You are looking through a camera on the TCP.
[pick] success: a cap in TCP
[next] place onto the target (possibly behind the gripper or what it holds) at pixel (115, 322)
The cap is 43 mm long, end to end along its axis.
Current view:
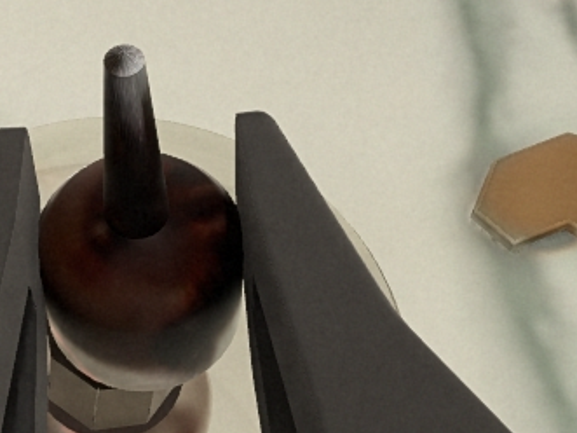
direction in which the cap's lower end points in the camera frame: [0.07, 0.63, 0.77]

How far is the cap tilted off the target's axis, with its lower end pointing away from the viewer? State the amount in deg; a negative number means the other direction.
2

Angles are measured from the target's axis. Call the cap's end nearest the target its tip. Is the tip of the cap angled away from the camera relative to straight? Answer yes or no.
yes
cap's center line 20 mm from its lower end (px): (135, 205)
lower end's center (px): (144, 305)
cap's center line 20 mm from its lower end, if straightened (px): (162, 202)

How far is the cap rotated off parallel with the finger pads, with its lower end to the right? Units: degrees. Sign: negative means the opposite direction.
0

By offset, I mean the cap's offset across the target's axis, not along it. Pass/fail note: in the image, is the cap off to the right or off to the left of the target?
Off to the right

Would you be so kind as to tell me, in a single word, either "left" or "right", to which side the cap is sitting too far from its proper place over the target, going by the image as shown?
right
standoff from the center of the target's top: 4.4 mm
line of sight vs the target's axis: 28°
